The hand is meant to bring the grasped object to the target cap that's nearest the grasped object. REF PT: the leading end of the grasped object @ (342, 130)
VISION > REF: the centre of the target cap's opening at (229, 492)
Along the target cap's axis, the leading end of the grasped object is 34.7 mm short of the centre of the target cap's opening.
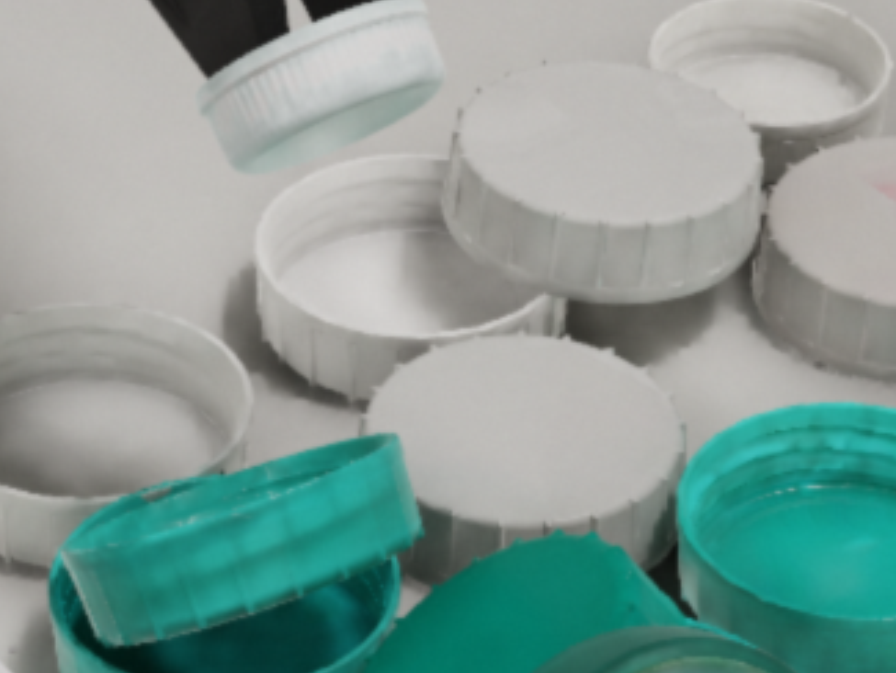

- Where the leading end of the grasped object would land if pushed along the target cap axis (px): (442, 423)
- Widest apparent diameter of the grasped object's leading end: 234 px
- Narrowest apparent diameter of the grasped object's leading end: 37 px
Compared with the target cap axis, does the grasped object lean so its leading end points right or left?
Right
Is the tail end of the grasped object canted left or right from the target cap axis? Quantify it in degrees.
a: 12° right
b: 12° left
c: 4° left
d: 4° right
c
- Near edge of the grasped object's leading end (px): (337, 112)
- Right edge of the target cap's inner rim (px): (393, 435)
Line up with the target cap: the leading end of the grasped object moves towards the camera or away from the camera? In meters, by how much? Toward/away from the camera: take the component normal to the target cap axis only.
Unclear from this view: probably between 0.0000 m and 0.0140 m away. I'd look again from closer, or from another side.
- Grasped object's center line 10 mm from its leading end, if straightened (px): (313, 45)
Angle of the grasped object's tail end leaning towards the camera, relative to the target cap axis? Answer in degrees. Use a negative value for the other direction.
-11
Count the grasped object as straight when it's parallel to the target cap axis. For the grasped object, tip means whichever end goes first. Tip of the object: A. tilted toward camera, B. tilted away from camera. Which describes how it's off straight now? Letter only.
A
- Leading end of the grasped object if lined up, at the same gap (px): (129, 202)
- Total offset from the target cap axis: 0.0257 m
